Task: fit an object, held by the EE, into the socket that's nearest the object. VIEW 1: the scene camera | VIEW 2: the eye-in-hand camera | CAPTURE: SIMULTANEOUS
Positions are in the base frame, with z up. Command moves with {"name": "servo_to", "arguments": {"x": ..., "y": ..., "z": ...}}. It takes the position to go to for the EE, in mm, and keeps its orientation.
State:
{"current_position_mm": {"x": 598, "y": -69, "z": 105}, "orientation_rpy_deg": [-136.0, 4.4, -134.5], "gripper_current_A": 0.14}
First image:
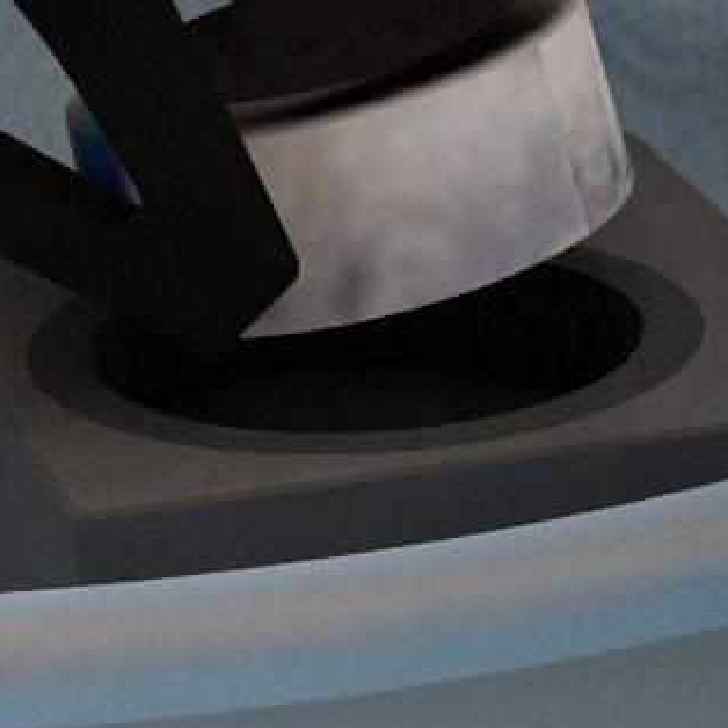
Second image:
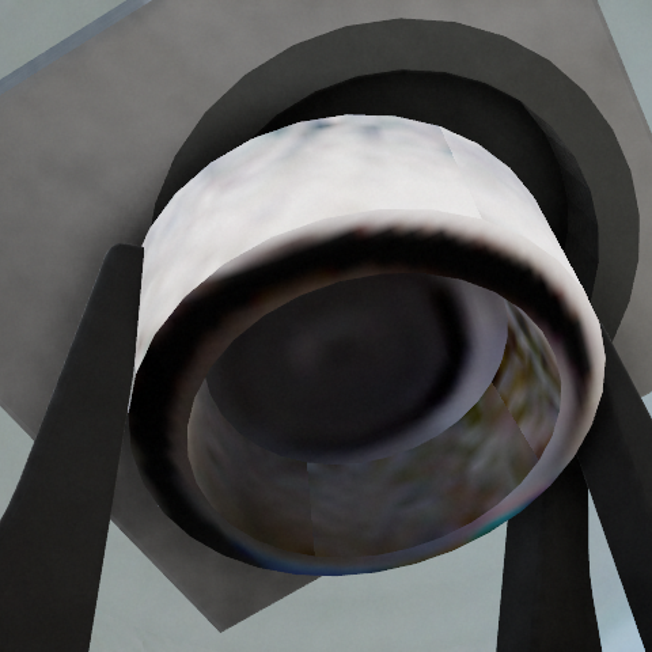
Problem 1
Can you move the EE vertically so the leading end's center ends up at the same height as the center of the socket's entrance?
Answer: {"name": "servo_to", "arguments": {"x": 598, "y": -69, "z": 97}}
